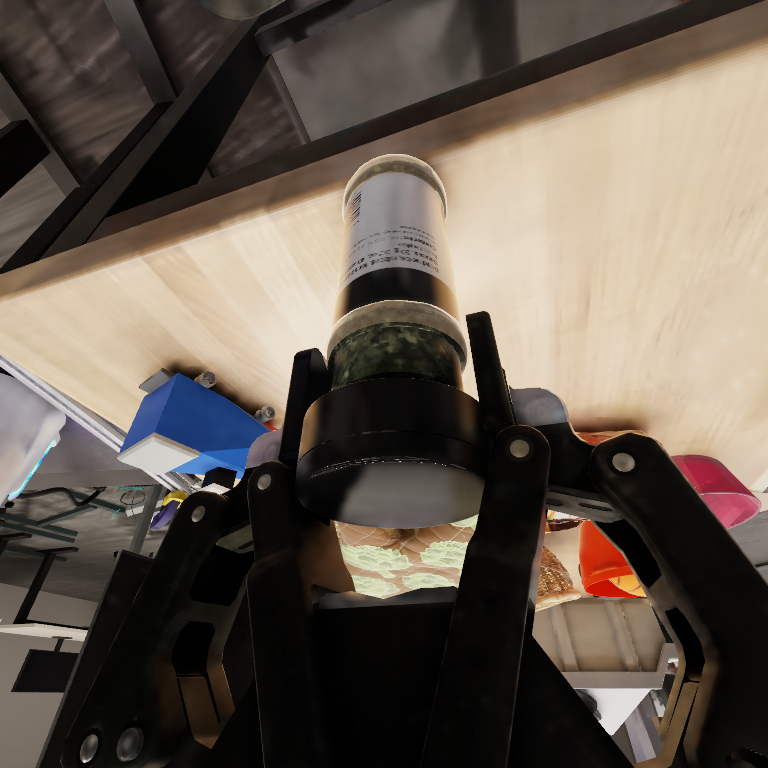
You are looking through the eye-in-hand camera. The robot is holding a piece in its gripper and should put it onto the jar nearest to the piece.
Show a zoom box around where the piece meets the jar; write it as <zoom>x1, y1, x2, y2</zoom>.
<zoom>230, 250, 550, 570</zoom>
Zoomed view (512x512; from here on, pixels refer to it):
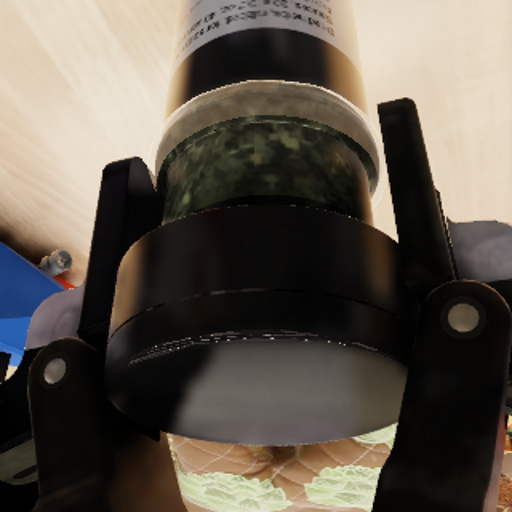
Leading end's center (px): [265, 288]
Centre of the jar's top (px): [267, 263]
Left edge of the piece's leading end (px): [120, 289]
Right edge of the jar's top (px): [377, 262]
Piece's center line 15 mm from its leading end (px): [266, 373]
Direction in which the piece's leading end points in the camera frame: [0.01, -0.82, 0.57]
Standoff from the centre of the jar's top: 10.7 mm
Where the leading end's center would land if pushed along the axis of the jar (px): [265, 237]
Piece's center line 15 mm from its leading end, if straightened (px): [266, 371]
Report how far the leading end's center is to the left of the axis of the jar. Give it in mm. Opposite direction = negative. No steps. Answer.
0.5
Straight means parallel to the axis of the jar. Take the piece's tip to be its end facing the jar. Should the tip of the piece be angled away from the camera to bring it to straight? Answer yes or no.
yes
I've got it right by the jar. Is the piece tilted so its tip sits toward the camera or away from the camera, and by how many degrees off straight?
Tip toward the camera, 3°
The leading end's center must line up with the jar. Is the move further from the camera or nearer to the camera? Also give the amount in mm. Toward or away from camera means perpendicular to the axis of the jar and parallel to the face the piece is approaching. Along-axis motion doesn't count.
Further, 8.5 mm
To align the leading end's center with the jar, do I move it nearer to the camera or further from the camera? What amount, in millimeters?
Further, 8.5 mm
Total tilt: 3°
